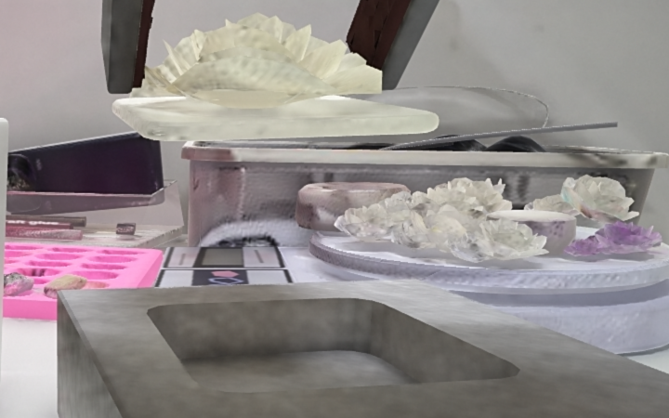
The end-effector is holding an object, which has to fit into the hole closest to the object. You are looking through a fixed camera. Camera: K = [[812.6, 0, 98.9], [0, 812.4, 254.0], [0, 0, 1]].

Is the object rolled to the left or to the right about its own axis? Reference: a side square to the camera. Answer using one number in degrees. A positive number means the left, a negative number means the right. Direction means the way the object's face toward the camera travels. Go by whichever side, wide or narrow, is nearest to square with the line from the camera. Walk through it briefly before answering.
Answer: Across its bottom, its midline runs from (118, 125) to (378, 117)
Square to the camera, that would run from (118, 120) to (392, 122)
So it's rolled about 19° to the right
Final answer: -19
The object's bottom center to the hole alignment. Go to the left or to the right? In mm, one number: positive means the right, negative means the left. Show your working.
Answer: Bottom at (251, 121), hole at (304, 335)
Gap along the axis ≈ 46.6 mm
Pushed straight in, it lands at (244, 316)
Its miss has a component of 60.9 px to the left
Scale that way ≈ 4.41 px/mm
Offset = 60.9 / 4.41 = 13.8 mm
Final answer: 13.8
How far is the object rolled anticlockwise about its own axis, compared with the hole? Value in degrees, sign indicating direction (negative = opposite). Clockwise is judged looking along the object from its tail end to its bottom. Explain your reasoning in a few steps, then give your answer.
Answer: Across its bottom, its midline runs from (118, 125) to (378, 117)
Matched to the hole, that would run from (119, 125) to (377, 117)
So it's rolled about 1° clockwise
Final answer: -1
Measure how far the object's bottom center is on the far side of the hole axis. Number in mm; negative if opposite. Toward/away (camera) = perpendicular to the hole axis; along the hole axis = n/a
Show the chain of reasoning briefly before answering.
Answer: Bottom at (251, 121), hole at (304, 335)
Gap along the axis ≈ 46.6 mm
Pushed straight in, it lands at (244, 316)
Its miss has a component of 15.4 px further from the camera
Scale that way ≈ 1.1 px/mm
Offset = 15.4 / 1.1 = 14.0 mm
Final answer: 14.0
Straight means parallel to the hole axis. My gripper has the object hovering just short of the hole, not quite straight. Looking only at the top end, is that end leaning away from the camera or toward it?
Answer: Toward the camera.
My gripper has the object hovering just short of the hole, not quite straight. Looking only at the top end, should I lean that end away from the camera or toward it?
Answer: Away from the camera.
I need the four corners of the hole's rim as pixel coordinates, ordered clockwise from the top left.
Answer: (129, 305), (368, 296), (542, 377), (205, 394)
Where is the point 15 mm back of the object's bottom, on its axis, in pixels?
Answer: (254, 54)
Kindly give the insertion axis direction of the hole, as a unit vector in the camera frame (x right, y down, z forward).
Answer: [-0.01, 0.98, 0.18]
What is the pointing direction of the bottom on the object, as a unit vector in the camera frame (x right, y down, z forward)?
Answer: [0.01, 0.96, 0.26]
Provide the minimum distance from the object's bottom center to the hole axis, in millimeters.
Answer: 19.7 mm
